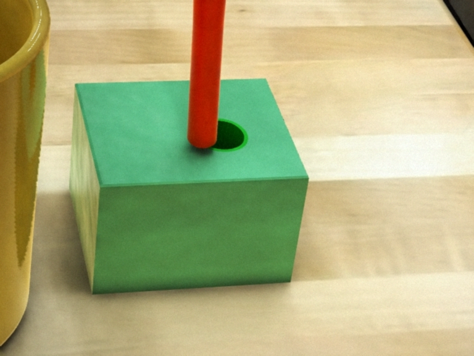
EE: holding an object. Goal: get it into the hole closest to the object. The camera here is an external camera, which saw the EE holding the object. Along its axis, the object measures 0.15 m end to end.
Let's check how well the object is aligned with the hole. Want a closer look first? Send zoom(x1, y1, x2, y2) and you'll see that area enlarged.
zoom(100, 40, 260, 200)
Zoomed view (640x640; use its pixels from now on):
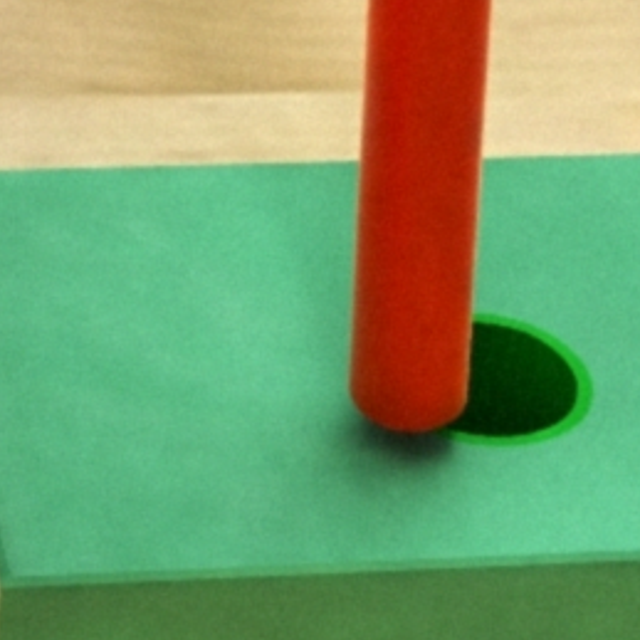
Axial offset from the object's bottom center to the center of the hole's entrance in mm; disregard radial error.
3.4 mm
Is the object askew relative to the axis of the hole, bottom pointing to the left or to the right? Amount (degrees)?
Right, 3 degrees
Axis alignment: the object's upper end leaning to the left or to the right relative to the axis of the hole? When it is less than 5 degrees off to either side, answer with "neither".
neither
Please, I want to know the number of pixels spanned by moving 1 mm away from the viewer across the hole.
7.2
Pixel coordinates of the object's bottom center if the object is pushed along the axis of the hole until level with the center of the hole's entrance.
(403, 425)
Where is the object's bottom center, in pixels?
(407, 389)
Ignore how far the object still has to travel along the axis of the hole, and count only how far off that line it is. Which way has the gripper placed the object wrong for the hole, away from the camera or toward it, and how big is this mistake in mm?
Toward the camera, 7.7 mm.
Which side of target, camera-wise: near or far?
Near.
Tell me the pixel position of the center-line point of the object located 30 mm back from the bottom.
(424, 80)
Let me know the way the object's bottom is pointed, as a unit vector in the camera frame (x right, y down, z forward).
[-0.06, 0.74, 0.67]
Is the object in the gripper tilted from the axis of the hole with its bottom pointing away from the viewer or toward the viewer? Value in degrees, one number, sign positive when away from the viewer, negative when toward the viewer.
6
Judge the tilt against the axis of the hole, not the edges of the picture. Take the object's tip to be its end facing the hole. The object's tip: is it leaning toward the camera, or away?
away
